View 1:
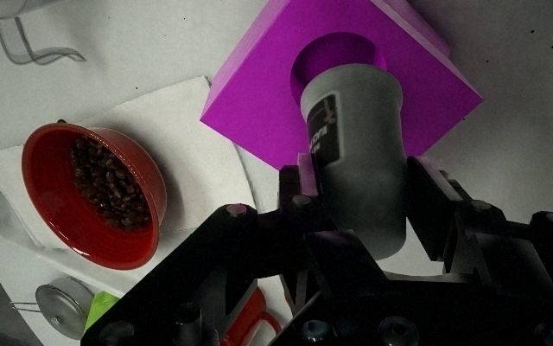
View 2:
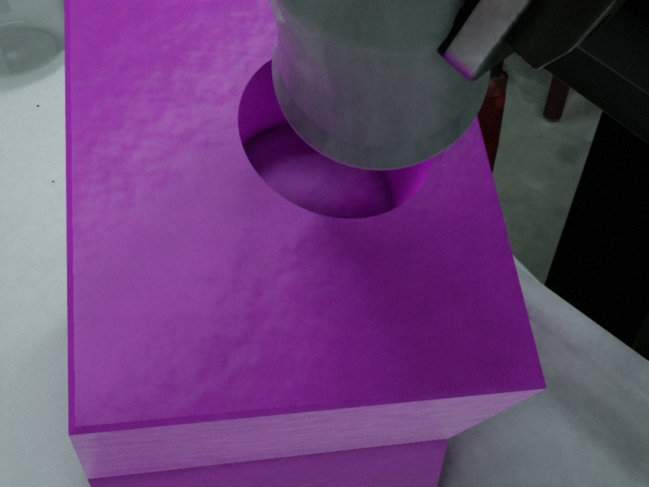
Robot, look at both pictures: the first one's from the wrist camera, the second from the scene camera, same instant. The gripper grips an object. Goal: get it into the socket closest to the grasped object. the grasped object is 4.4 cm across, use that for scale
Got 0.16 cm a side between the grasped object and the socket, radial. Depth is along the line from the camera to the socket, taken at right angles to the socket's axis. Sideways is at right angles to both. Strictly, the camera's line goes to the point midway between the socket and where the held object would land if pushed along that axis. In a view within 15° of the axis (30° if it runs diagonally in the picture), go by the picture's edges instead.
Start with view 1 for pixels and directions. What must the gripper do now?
Swing the object's tail end 7° to the right and 20° nearer to the camera, pivoting on its leading end. Shift the object 3.0 mm to the left. Then slide it straight in.

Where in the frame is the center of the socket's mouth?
(338, 80)

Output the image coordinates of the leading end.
(350, 100)

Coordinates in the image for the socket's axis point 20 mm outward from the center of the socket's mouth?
(342, 98)

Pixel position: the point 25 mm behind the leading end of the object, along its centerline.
(354, 145)

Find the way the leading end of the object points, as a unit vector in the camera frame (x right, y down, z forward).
[0.02, -0.83, 0.56]

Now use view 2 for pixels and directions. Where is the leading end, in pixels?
(380, 68)

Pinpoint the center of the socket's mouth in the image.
(338, 127)

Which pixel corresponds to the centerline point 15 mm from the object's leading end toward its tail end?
(381, 35)

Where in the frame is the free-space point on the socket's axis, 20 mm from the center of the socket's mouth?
(360, 76)

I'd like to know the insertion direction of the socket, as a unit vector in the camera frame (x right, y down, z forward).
[-0.22, 0.41, 0.89]

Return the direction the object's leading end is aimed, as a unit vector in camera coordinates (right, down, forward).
[0.05, 0.18, 0.98]

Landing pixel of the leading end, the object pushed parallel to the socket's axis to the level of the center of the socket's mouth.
(350, 133)

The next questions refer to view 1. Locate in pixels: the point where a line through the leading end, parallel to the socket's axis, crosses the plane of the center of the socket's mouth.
(344, 78)
